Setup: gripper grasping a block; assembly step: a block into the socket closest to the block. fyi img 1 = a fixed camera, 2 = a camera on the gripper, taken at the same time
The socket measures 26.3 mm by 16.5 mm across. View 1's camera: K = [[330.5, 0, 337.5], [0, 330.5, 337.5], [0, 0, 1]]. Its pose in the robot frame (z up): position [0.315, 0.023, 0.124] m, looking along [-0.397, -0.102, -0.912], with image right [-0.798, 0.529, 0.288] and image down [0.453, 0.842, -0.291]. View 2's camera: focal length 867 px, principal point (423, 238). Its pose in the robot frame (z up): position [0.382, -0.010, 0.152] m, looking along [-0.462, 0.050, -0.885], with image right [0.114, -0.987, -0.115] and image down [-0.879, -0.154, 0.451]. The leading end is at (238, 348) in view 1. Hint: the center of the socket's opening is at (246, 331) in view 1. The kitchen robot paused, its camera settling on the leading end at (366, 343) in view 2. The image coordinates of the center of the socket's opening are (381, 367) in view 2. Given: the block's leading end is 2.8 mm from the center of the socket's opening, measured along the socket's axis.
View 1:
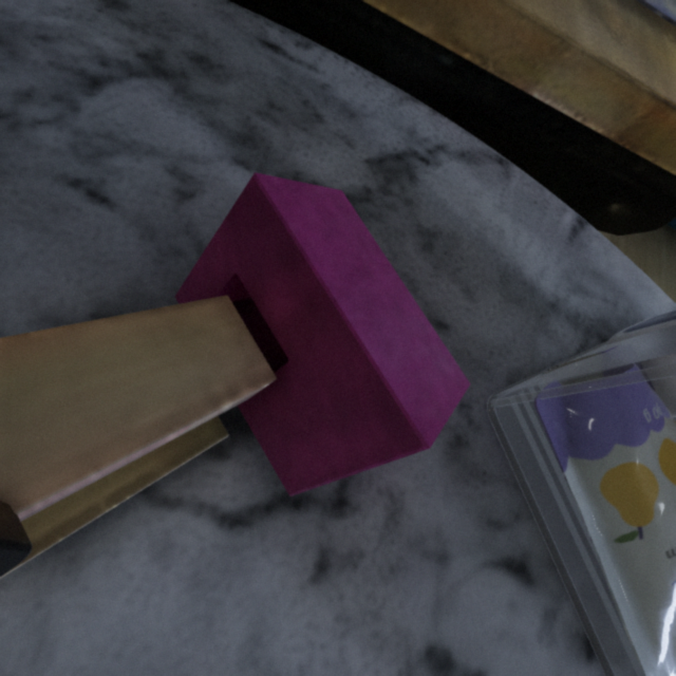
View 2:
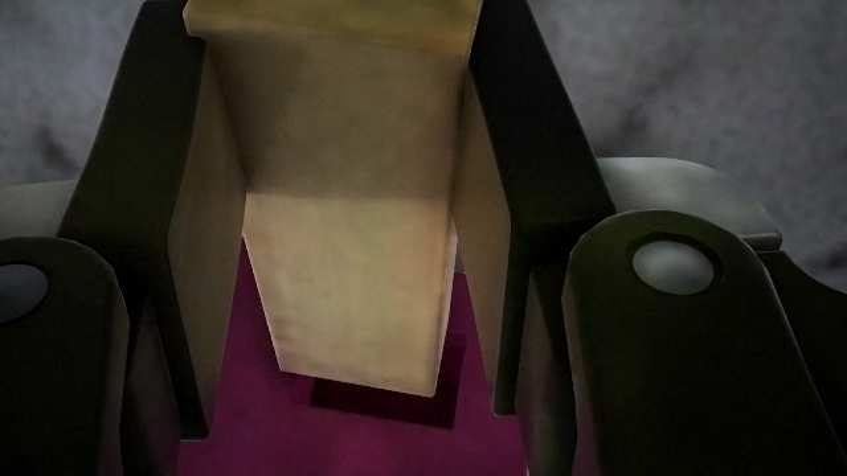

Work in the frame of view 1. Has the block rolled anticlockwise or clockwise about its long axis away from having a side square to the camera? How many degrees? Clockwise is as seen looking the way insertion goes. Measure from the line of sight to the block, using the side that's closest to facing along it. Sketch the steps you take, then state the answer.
Across its leading end, its midline runs from (215, 308) to (262, 389)
Square to the camera, that would run from (221, 304) to (255, 392)
So it's rolled about 15° anticlockwise
Final answer: 15° anticlockwise
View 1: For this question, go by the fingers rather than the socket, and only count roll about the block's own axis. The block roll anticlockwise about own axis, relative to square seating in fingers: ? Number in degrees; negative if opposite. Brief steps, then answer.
Across its leading end, its midline runs from (215, 308) to (262, 389)
Square in the fingers, that would run from (210, 316) to (268, 383)
So it's rolled about 15° clockwise
Final answer: -15
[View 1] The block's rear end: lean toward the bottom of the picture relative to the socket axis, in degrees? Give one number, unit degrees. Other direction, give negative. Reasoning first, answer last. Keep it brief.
Leading end at (238, 348)
30 mm back along its center line: (112, 394)
If it were straight, that would be at (111, 392)
The difference has a component of 2.1 px toward the bottom of the picture
At about 5.4 px/mm, that's 2.1 / 5.4 = 0.4 mm
Its rear end leans asin(0.4 / 30) = 1° that way, so its leading end points toward the top of the picture
Final answer: 1
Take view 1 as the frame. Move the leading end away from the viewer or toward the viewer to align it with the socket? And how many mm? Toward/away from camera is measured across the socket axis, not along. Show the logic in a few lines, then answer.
View 1: leading end at (238, 348), socket at (246, 331)
View 2: leading end at (366, 343), socket at (381, 367)
Let g be the gap along the axis, d the offset away from view 1's camera, and s the offset downward in view 1
s ≈ 3.5 mm
In view 1 it looks 3.1 mm out along the axis: 0.78 g + 0.63 d - 0.02 s = 3.1
In view 2 it looks 3.9 mm out along the axis: 0.4 g + 0.81 d + 0.43 s = 3.9
Solving: g = 2.8 mm, d = 1.6 mm
Final answer: 1.6 mm toward
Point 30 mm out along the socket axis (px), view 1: (123, 368)
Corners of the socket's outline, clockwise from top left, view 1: (235, 271), (289, 360), (255, 387), (208, 306)
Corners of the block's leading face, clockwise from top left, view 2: (302, 290), (449, 316), (433, 399), (279, 371)
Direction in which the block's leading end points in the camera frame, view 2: [-0.03, 0.54, 0.84]
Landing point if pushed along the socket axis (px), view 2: (366, 350)
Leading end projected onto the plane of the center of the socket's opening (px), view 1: (246, 345)
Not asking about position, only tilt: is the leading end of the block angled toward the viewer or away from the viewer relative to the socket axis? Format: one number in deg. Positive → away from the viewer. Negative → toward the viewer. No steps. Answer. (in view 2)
0
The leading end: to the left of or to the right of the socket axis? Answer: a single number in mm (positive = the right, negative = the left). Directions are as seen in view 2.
-2.3
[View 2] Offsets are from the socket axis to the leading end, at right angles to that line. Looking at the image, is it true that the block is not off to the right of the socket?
Yes
